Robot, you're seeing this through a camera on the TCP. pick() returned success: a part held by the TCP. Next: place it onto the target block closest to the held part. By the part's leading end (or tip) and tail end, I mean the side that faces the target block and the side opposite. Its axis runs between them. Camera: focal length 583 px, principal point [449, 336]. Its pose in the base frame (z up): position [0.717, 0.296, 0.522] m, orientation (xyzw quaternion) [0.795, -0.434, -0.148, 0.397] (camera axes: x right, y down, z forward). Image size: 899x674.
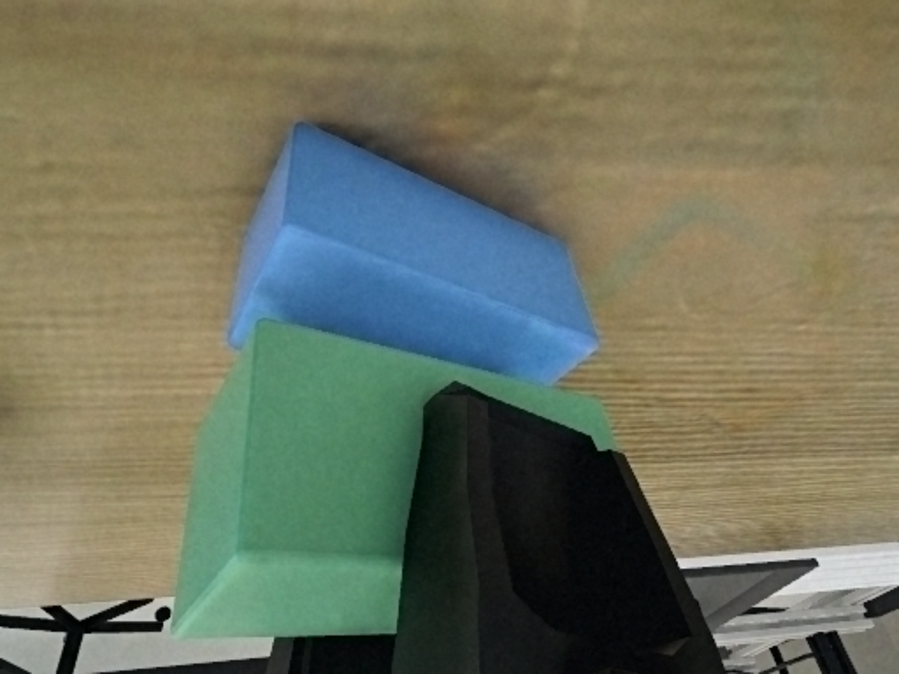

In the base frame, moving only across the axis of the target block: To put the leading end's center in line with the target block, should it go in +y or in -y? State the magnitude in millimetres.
-y, 2.3 mm

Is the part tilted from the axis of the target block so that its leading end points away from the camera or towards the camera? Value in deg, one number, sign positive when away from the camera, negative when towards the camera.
-3

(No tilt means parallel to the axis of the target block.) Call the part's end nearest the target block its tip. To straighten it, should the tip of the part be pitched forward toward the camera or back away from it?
The tip should be pitched back away from the camera.

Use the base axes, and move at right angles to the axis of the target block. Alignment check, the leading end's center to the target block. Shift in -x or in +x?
+x

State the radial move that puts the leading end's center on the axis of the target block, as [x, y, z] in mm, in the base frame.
[2.0, -2.3, 0.0]

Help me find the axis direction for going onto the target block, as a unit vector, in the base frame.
[0.00, 0.00, -1.00]

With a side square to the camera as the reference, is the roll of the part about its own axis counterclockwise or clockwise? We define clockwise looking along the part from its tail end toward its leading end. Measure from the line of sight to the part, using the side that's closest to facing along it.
Clockwise

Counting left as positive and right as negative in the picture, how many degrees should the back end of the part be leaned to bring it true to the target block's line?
2°

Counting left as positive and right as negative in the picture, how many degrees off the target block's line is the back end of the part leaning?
-2°

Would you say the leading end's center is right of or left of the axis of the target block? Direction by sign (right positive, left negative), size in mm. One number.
-3.1

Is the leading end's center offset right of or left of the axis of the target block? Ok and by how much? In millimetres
Left, 3.1 mm
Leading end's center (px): [410, 412]
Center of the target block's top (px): [422, 347]
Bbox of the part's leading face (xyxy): [197, 311, 602, 472]
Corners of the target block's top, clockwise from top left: [283, 224], [605, 344], [510, 424], [220, 350]
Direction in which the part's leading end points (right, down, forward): [-0.14, -0.78, 0.60]
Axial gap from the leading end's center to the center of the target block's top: 12.8 mm
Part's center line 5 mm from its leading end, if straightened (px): [412, 439]
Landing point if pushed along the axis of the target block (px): [405, 350]
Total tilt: 3 degrees
